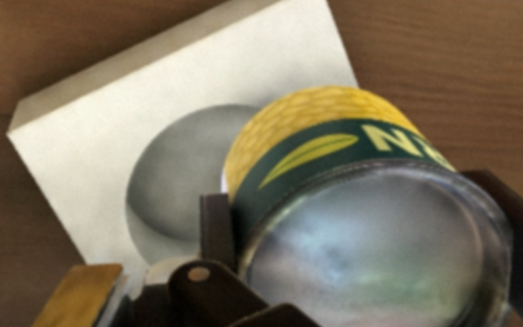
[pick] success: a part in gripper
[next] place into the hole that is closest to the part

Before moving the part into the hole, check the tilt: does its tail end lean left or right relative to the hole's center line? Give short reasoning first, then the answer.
Leading end at [323, 182]
50 mm back along its center line: [369, 280]
If it were straight, that would be at [402, 263]
The difference has a component of 31.1 px left
At about 3.98 px/mm, that's 31.1 / 3.98 = 7.8 mm
Its tail end leans asin(7.8 / 50) = 9° that way, so its leading end points right
Answer: Left
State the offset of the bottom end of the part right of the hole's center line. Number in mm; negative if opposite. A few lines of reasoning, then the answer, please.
Leading end at [323, 182], hole at [226, 200]
Gap along the axis ≈ 12.5 mm
Pushed straight in, it lands at [309, 168]
Its miss has a component of 83.0 px right
Scale that way ≈ 2.98 px/mm
Offset = 83.0 / 2.98 = 27.9 mm
Answer: 27.9
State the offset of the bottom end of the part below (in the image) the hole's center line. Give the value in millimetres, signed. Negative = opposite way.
-8.5
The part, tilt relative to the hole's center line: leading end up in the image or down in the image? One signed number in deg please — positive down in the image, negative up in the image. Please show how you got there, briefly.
Leading end at [323, 182]
50 mm back along its center line: [369, 280]
If it were straight, that would be at [402, 263]
The difference has a component of 14.2 px down in the image
At about 3.85 px/mm, that's 14.2 / 3.85 = 3.7 mm
Its tail end leans asin(3.7 / 50) = 4° that way, so its leading end points up in the image
Answer: -4
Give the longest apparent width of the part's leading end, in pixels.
205 px
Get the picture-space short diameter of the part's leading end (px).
180 px
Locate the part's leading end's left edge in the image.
[221, 185]
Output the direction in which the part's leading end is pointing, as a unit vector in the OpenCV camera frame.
[-0.09, -0.34, 0.94]
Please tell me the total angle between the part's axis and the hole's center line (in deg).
10°
